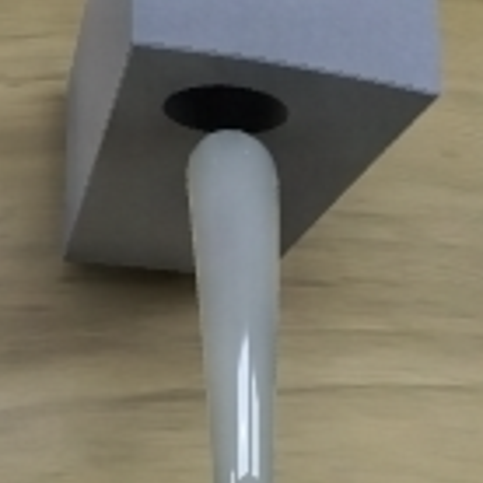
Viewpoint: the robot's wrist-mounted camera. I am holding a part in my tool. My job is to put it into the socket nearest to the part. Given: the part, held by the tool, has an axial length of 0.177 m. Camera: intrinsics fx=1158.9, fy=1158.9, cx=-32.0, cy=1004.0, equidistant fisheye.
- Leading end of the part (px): [229, 134]
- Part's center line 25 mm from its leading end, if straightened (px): [228, 279]
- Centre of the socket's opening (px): [225, 110]

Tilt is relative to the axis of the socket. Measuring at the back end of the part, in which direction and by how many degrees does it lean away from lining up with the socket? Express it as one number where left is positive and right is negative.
-3°

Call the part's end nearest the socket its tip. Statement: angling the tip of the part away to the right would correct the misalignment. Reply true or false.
true
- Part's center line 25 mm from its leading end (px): [237, 274]
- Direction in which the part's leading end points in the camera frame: [0.01, -0.98, -0.22]

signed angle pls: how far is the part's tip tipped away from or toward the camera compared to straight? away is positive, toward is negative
+6°
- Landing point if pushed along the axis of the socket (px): [229, 115]
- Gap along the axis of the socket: 3.5 mm
